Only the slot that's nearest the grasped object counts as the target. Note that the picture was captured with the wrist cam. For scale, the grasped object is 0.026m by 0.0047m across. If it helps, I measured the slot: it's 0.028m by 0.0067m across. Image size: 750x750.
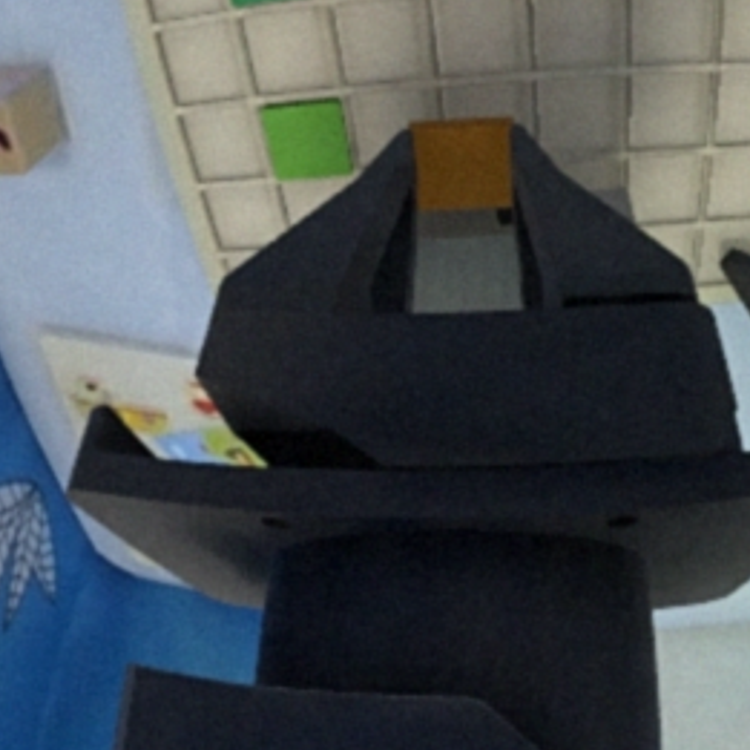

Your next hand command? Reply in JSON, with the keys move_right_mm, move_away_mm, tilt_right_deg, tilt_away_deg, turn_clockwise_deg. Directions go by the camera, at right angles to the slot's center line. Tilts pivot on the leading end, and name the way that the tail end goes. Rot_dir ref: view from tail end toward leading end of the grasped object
{"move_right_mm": 21.4, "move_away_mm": 2.5, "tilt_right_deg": -1, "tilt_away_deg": -1, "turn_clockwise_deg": 1}

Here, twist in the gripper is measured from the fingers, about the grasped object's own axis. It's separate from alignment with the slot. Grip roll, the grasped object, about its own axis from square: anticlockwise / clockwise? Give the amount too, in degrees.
0°
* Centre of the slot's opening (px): (547, 214)
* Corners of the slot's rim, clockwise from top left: (496, 208), (596, 203), (599, 220), (497, 226)
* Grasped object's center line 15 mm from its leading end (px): (463, 159)
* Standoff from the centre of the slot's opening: 8.2 mm
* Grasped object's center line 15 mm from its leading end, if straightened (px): (462, 159)
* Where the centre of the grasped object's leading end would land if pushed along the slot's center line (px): (469, 224)
